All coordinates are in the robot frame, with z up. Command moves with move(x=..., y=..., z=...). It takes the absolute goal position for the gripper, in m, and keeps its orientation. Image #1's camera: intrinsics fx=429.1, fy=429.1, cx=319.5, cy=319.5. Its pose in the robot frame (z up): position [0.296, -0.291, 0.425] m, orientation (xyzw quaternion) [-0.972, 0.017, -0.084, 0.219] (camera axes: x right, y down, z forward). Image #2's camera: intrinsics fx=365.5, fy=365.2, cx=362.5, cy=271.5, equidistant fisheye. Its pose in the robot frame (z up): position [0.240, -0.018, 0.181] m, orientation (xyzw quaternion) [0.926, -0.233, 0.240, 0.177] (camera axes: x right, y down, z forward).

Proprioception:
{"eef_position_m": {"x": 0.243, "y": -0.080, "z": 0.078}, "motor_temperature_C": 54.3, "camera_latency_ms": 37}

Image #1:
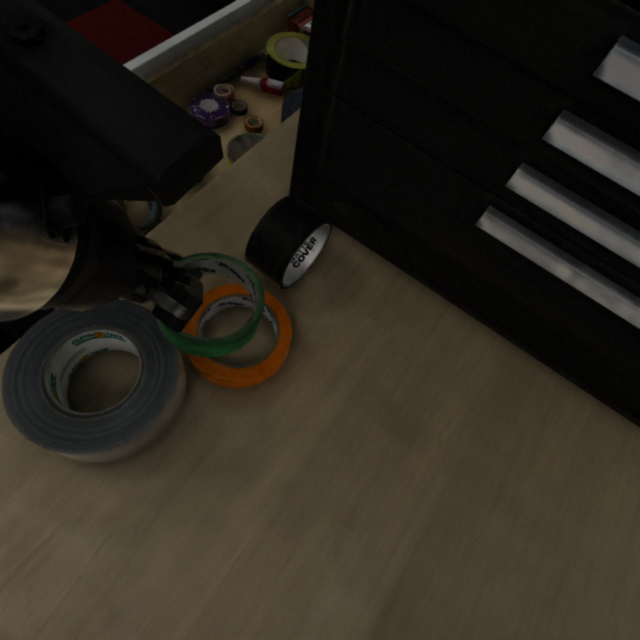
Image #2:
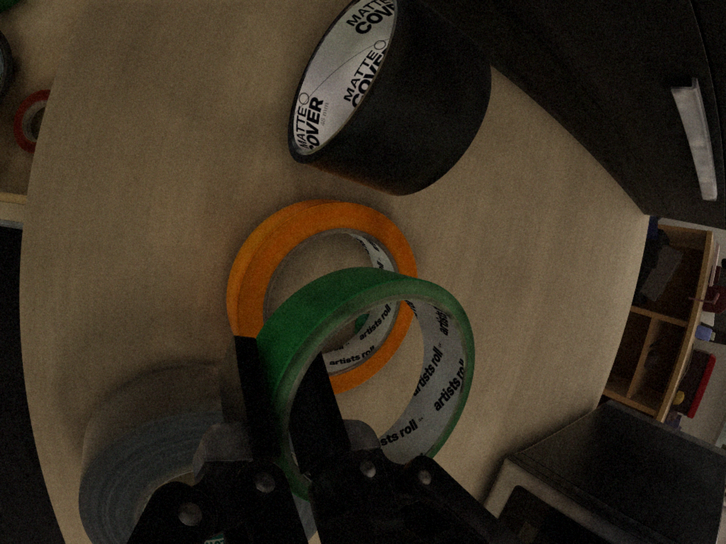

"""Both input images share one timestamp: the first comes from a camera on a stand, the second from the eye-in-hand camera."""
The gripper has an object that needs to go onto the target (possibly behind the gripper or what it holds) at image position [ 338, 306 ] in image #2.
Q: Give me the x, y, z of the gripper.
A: {"x": 0.243, "y": -0.080, "z": 0.078}
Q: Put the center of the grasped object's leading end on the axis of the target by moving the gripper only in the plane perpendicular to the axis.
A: move(x=0.267, y=-0.077, z=0.078)
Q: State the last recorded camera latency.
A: 37 ms
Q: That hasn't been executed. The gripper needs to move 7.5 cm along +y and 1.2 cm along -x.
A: move(x=0.231, y=-0.005, z=0.078)
